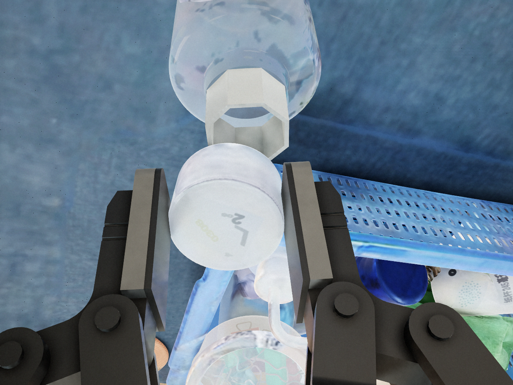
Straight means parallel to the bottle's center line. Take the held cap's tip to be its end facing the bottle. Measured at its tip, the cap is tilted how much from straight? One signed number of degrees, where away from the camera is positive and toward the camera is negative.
+14°
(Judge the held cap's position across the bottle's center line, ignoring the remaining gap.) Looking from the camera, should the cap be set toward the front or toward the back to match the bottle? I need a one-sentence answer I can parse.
It should be set toward the front.
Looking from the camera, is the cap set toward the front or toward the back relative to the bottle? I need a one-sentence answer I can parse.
It is set toward the back.
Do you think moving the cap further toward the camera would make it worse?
No
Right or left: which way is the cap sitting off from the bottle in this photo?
left
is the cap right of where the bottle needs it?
no
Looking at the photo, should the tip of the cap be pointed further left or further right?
It should be pointed further left.
